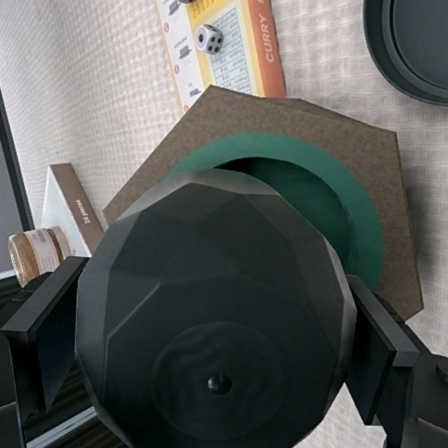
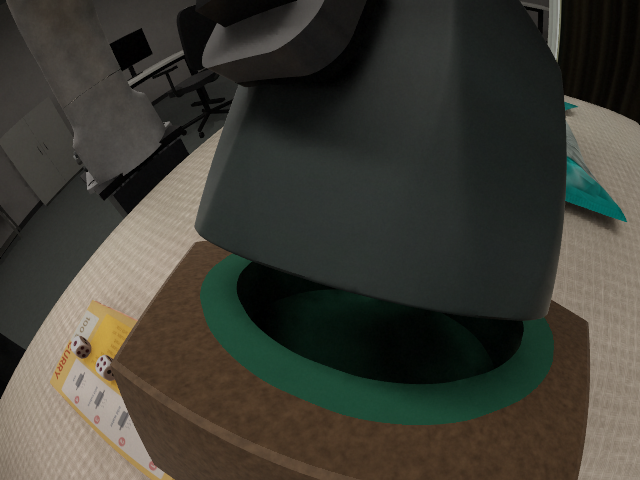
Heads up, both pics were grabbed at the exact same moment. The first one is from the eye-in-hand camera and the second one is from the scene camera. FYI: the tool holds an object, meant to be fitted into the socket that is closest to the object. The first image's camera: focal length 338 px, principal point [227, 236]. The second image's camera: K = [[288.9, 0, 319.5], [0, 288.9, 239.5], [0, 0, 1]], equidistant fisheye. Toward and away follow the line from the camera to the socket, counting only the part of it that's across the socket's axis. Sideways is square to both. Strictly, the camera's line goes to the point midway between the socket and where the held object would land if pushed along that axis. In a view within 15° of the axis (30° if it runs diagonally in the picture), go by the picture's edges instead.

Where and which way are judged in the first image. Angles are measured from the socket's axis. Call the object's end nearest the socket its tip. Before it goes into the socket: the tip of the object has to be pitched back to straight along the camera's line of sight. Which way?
Toward the lens
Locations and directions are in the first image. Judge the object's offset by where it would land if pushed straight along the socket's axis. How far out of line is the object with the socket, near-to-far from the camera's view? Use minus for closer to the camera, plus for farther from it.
+7 mm
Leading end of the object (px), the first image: [212, 268]
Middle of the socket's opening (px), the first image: [255, 257]
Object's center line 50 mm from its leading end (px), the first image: [217, 339]
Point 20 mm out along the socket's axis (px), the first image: [250, 276]
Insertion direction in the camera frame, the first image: [0.17, -0.26, 0.95]
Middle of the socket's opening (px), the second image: [385, 285]
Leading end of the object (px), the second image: [373, 261]
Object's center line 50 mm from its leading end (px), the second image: [412, 59]
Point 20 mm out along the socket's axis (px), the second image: [397, 213]
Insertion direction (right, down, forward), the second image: [-0.10, 0.96, 0.26]
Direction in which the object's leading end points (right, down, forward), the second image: [-0.22, 0.97, 0.06]
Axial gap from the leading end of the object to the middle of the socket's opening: 11 mm
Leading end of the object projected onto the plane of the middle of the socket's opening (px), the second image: [365, 306]
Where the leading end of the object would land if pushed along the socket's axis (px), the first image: [218, 258]
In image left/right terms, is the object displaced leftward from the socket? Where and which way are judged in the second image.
Yes
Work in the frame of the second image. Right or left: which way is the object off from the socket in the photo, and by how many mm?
Left, 4 mm
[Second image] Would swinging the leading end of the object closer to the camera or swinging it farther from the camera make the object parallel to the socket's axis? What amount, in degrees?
Farther, 13°
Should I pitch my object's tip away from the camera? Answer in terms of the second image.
Yes.
